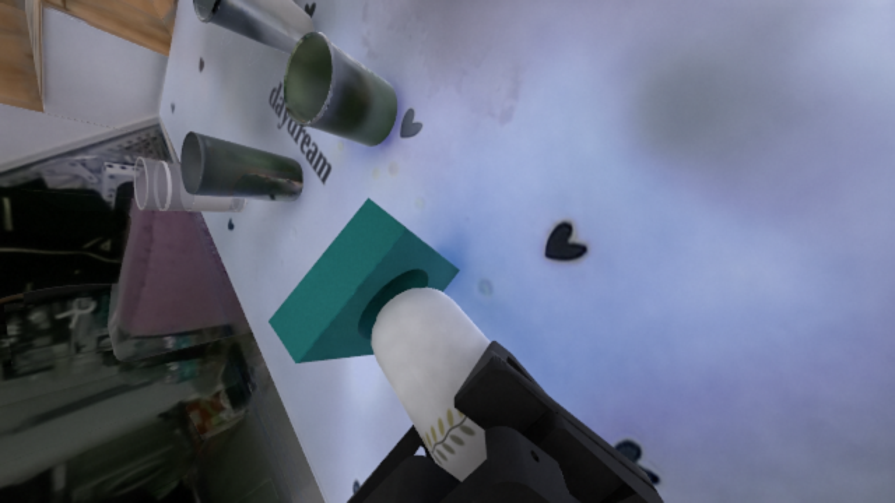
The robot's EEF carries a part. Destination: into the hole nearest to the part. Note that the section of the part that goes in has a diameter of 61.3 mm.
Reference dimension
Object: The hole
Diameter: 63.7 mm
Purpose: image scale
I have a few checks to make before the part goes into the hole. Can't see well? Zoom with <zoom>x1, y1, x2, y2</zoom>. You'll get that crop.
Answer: <zoom>300, 200, 520, 420</zoom>
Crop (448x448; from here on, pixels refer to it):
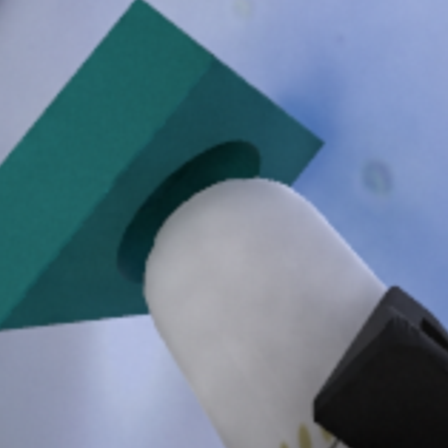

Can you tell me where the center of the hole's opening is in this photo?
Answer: (195, 212)

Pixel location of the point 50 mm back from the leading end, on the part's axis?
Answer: (295, 343)

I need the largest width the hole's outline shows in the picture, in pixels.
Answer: 187 px

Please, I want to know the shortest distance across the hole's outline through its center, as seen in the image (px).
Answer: 78 px

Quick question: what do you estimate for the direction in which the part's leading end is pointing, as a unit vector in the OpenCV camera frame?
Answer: [-0.61, -0.64, 0.47]

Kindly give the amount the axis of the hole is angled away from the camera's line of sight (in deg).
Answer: 64°

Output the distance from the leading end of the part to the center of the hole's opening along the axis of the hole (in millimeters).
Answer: 8.4 mm

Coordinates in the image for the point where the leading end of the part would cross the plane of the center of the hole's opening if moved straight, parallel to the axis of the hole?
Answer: (189, 204)

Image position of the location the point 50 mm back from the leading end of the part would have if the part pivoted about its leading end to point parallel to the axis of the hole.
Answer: (312, 326)

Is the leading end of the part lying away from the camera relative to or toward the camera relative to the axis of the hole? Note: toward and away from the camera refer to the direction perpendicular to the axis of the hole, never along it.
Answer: toward

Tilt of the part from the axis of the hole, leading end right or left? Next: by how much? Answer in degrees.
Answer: right, 8°

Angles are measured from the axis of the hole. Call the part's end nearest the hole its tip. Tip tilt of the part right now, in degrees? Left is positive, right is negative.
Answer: -8°

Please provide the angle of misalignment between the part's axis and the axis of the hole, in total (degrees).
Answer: 8°

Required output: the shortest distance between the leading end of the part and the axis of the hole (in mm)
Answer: 8.1 mm
